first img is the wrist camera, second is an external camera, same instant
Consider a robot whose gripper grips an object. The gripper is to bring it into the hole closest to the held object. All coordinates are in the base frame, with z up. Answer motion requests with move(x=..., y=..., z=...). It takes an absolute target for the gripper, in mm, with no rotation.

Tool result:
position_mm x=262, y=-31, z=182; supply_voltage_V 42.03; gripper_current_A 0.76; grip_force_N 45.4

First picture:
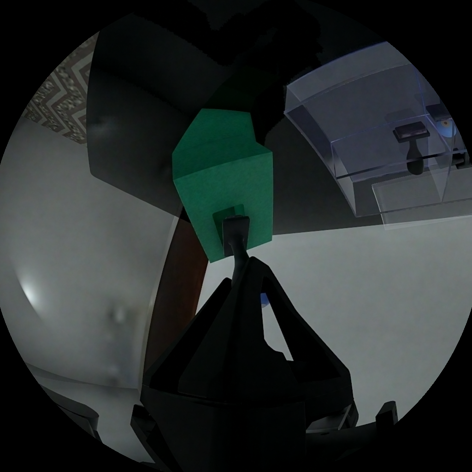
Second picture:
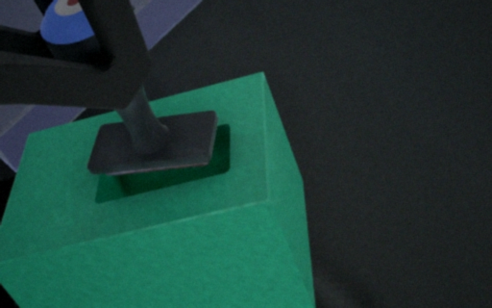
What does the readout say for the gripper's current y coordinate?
-31 mm
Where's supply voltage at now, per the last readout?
42.03 V
